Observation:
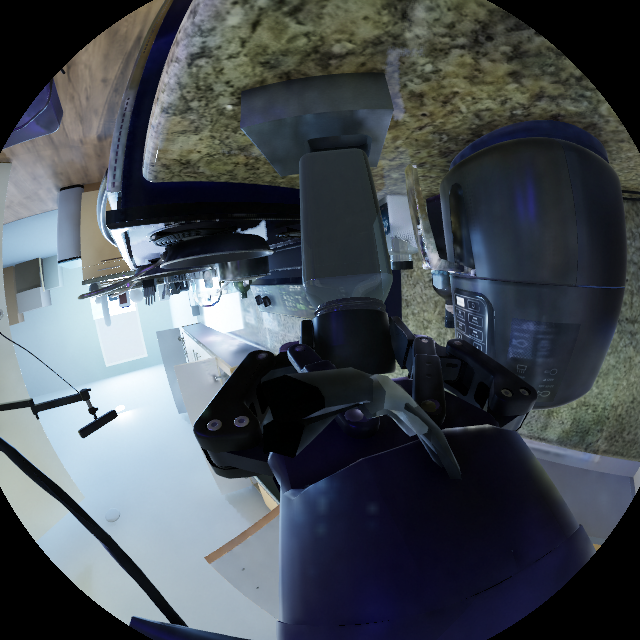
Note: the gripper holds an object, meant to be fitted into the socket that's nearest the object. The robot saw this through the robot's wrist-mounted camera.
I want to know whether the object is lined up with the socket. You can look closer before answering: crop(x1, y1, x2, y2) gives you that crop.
crop(110, 90, 440, 420)
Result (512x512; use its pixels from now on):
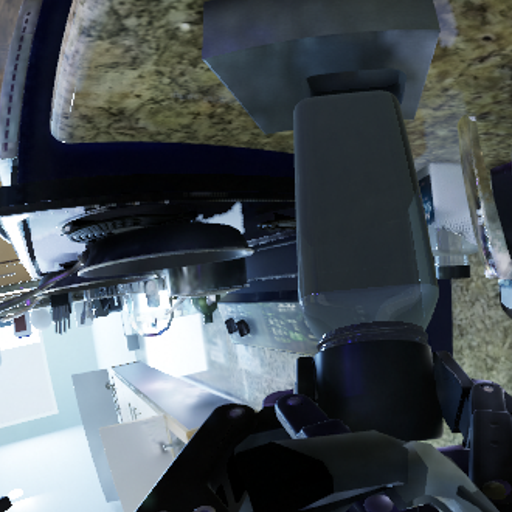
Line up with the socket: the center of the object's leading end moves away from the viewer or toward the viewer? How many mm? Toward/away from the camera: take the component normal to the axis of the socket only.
Hard to tell from this view: probably between 1.0 mm toward and 9.0 mm away. A closer look or another angle would help.
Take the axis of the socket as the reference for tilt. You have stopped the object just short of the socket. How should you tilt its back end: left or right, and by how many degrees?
Left, 2°
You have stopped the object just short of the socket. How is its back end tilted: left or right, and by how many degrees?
Right, 2°
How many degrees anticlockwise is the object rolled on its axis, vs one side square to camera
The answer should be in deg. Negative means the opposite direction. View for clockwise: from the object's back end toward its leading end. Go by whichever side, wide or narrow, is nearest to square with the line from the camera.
-2
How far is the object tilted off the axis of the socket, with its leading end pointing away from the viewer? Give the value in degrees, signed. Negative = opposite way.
24
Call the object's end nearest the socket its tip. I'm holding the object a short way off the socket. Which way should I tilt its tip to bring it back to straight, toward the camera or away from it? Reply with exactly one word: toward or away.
toward
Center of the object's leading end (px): x=348, y=125
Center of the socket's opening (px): x=355, y=93
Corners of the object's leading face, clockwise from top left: x=294, y=97, x=396, y=88, x=393, y=151, x=308, y=159
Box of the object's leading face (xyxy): [294, 88, 396, 159]
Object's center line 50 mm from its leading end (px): x=357, y=191
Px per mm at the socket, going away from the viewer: 0.7
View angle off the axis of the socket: 63 deg
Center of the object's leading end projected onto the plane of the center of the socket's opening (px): x=344, y=91
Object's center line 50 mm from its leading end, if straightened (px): x=356, y=206
